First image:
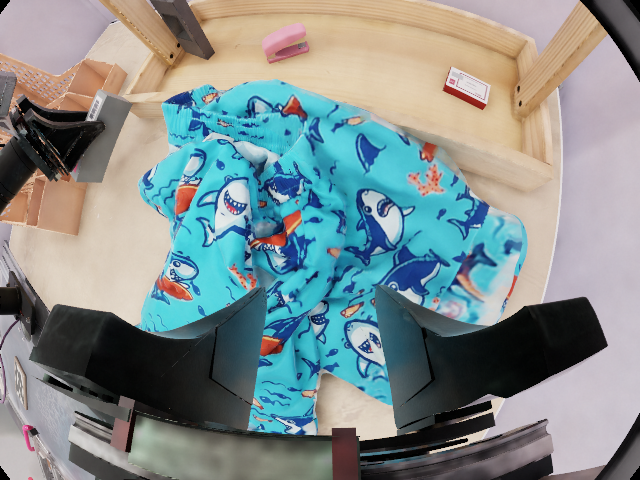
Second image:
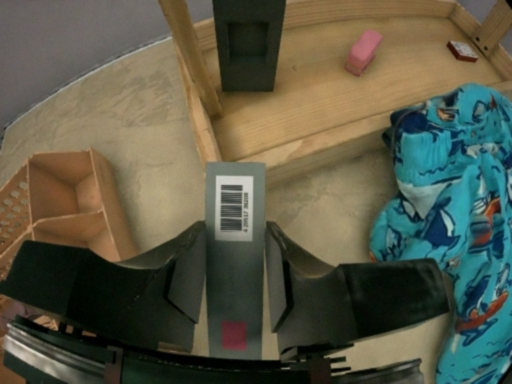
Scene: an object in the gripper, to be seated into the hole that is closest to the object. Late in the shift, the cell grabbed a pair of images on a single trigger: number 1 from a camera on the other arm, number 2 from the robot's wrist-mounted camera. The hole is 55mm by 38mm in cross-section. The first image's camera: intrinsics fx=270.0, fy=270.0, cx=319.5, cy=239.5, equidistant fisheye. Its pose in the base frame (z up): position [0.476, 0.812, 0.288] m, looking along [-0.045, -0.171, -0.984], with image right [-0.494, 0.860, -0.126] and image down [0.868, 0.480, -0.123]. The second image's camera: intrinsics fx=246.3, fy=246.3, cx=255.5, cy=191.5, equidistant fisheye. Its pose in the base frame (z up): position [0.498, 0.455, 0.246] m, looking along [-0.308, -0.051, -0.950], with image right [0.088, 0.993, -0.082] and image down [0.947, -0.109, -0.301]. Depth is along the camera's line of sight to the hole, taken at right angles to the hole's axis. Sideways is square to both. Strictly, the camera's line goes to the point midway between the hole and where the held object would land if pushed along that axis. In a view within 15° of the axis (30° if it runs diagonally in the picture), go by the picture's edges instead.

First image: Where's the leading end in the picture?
[115, 96]
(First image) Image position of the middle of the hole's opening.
[176, 27]
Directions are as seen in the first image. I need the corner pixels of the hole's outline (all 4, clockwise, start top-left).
[161, 13], [176, 16], [191, 41], [177, 36]
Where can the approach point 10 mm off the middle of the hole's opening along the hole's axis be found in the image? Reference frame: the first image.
[172, 32]
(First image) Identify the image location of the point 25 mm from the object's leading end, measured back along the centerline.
[107, 112]
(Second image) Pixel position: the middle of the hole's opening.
[247, 44]
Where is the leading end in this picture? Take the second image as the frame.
[237, 168]
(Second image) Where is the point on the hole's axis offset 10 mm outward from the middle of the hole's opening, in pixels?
[247, 50]
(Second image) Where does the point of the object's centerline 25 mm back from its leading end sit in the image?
[236, 206]
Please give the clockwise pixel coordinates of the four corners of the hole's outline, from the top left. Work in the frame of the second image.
[225, 21], [269, 21], [265, 64], [228, 64]
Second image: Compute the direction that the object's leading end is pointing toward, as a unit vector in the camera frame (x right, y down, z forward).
[0.02, -1.00, 0.07]
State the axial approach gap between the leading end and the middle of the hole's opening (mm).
128
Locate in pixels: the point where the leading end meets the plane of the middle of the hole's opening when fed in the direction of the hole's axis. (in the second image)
[241, 45]
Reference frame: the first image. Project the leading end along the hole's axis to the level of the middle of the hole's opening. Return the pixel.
[175, 27]
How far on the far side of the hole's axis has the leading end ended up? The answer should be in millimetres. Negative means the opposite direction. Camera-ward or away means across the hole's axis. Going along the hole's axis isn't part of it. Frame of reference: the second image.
2
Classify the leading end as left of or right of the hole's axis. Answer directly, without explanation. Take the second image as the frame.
Left
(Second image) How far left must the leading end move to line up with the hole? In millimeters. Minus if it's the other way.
-5
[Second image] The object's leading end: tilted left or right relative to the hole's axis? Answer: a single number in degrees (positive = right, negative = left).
1
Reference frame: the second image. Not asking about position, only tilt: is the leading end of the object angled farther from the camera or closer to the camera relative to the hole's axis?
Closer
